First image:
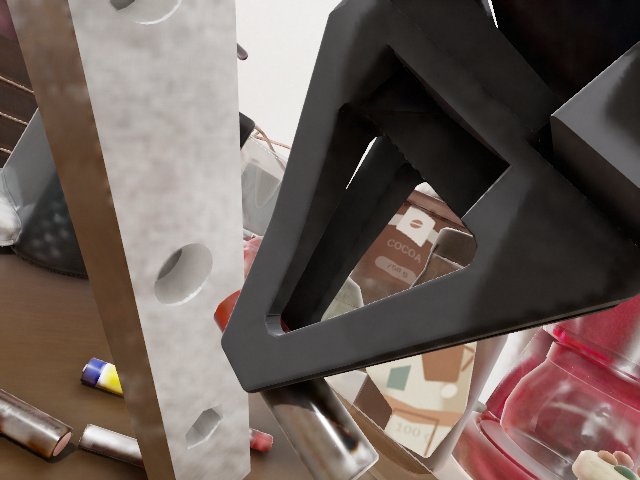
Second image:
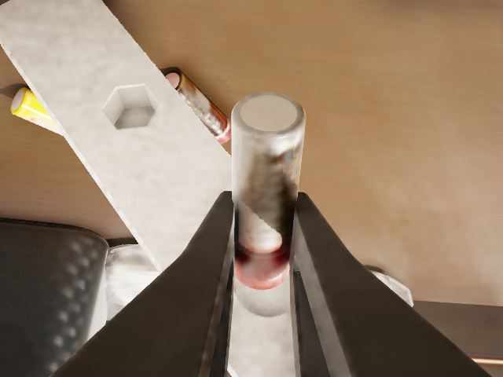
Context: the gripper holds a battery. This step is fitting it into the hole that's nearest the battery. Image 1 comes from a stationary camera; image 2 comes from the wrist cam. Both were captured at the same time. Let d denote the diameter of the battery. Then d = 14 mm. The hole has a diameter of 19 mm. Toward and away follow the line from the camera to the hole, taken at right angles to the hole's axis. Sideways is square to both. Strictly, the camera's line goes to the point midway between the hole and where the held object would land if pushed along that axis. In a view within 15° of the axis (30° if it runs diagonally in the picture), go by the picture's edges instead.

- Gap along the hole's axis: 0.0171 m
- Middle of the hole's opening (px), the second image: [268, 282]
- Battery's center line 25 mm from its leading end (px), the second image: [264, 202]
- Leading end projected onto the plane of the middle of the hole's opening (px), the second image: [260, 288]
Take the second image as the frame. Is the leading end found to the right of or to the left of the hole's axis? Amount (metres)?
0.0020 m left
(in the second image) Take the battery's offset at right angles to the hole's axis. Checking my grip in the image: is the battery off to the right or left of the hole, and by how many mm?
Left, 2.0 mm
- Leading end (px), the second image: [260, 270]
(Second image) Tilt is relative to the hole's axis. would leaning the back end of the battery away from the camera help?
no
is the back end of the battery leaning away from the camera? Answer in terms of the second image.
yes
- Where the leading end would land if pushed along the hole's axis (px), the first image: [192, 270]
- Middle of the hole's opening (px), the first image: [185, 275]
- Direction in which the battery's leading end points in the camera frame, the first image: [-0.58, -0.68, 0.45]
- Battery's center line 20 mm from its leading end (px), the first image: [276, 363]
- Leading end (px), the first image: [235, 300]
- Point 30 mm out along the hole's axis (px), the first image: [264, 331]
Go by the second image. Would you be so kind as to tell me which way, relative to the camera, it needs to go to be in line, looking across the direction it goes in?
Away from the camera
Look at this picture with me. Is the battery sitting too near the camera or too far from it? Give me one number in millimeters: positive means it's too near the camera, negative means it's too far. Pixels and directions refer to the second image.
+1.6 mm
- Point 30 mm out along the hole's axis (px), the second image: [269, 247]
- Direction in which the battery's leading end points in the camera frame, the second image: [-0.02, 0.69, 0.72]
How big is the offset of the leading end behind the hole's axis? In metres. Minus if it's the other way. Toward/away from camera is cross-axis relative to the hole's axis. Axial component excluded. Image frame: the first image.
0.0014
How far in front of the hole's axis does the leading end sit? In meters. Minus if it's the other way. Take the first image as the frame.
-0.0014
